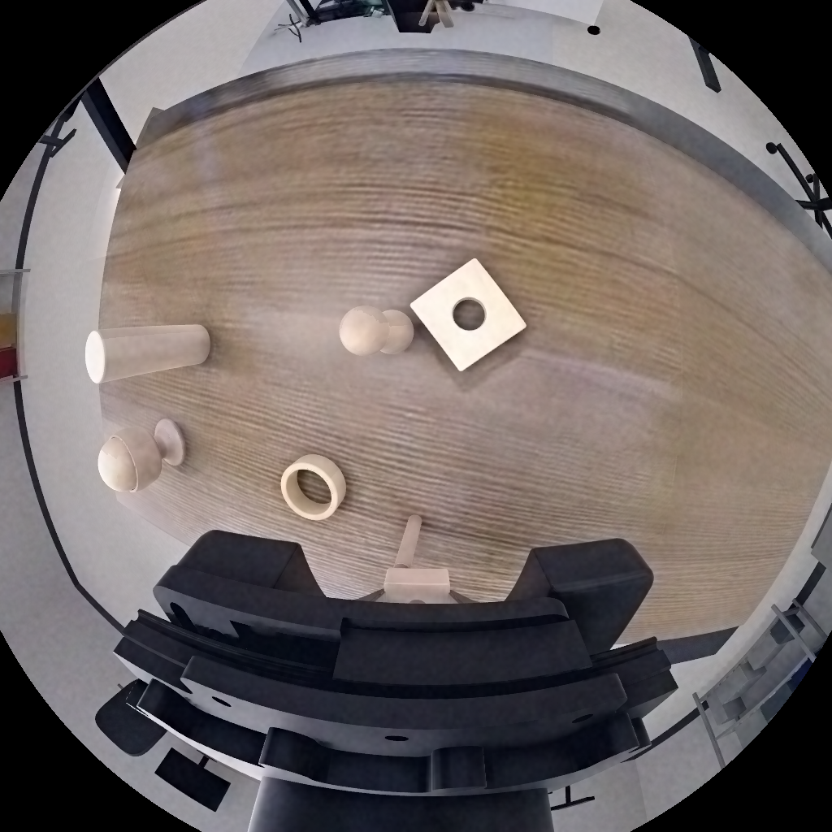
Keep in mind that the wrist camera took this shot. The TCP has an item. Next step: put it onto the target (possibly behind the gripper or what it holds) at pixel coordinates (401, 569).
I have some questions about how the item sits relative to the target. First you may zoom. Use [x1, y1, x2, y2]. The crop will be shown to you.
[360, 540, 460, 640]
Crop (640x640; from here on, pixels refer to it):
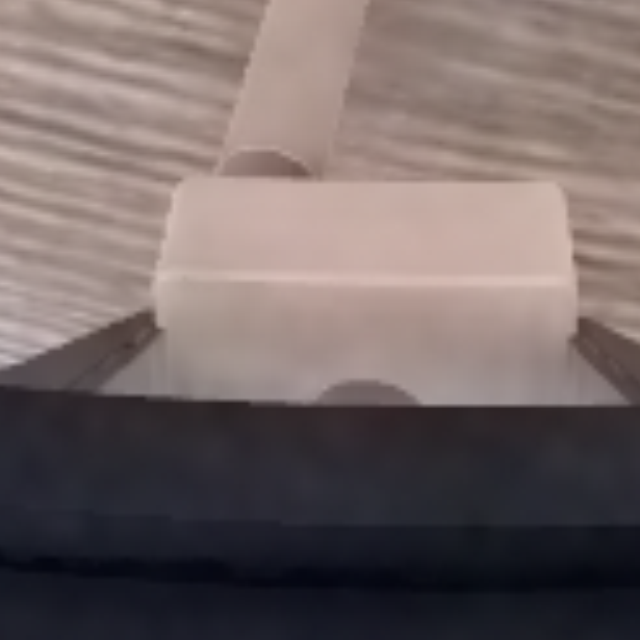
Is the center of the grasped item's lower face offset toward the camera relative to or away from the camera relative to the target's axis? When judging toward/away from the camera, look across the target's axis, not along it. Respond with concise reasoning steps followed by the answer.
Leading end at [368, 331], target at [266, 188]
Gap along the axis ≈ 6.9 mm
Pushed straight on, it lands at [380, 274]
Its miss has a component of 58.1 px away from the camera
Scale that way ≈ 8.6 px/mm
Offset = 58.1 / 8.6 = 6.8 mm
So: Away
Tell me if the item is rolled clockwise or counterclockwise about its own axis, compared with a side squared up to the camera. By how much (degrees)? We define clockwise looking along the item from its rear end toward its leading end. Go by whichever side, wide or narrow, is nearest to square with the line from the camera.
Counterclockwise, 2 deg
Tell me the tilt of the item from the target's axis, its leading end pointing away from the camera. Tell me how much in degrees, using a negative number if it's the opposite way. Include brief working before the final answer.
Leading end at [368, 331]
10 mm back along its center line: [365, 399]
If it were straight, that would be at [349, 420]
The difference has a component of 20.3 px toward the camera
At about 8.43 px/mm, that's 20.3 / 8.43 = 2.4 mm
Its rear end leans asin(2.4 / 10) = 14° that way, so its leading end points away from the camera
So: 14
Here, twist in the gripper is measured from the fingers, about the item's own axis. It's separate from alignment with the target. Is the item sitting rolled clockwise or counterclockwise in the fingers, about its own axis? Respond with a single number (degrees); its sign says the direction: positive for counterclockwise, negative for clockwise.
0
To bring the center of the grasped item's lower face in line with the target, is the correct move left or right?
Left
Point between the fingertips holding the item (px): [351, 361]
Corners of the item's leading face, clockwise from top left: [175, 173], [565, 180], [550, 470], [183, 463]
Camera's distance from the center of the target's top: 17.2 cm
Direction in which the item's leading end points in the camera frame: [0.03, -0.02, 1.00]
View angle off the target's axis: 43 deg
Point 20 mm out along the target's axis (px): [216, 360]
